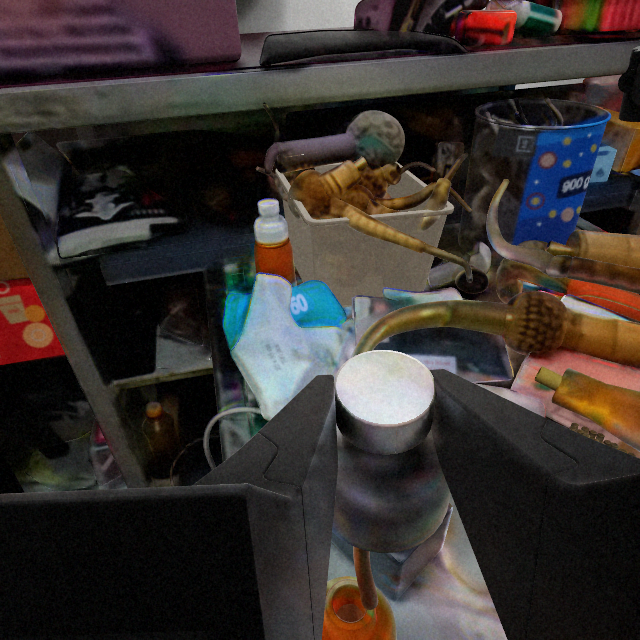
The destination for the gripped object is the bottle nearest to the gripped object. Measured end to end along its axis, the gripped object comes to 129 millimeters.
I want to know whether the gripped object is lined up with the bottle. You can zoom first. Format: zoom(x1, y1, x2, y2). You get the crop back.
zoom(310, 520, 430, 640)
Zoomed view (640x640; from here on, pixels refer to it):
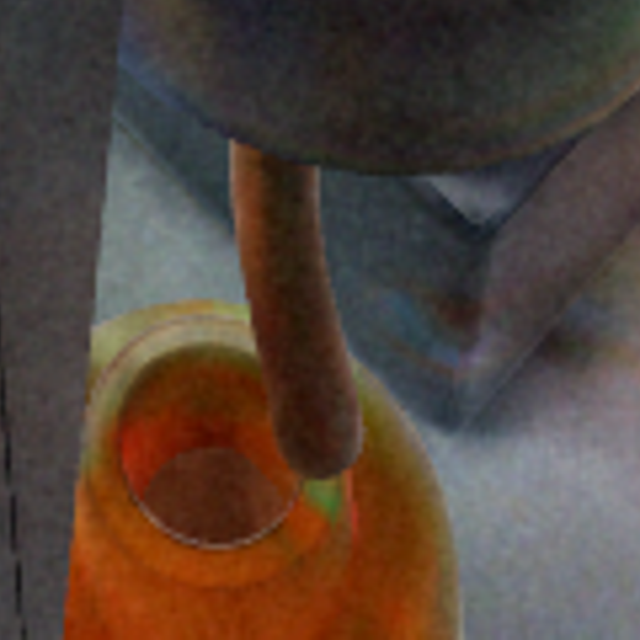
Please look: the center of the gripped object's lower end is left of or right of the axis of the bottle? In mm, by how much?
Right, 8 mm
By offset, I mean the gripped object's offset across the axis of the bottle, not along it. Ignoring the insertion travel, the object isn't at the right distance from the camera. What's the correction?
Move it farther from the camera.
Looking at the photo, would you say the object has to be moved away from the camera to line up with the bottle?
Yes
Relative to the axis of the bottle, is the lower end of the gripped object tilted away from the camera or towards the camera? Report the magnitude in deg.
Away, 5 degrees
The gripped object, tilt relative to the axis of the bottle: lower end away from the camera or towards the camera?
Away
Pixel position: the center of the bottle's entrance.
[212, 442]
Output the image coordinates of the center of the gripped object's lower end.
[317, 433]
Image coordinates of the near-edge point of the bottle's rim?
[208, 545]
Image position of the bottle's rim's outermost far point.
[215, 345]
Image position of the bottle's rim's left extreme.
[119, 435]
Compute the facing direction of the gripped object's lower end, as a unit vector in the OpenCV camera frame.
[0.05, 0.76, 0.64]
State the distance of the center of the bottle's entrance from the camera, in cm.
23.2 cm
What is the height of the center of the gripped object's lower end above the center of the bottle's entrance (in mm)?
13 mm
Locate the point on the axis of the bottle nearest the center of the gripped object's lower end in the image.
[211, 362]
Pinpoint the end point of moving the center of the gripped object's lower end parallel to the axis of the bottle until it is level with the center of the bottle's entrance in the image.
[313, 512]
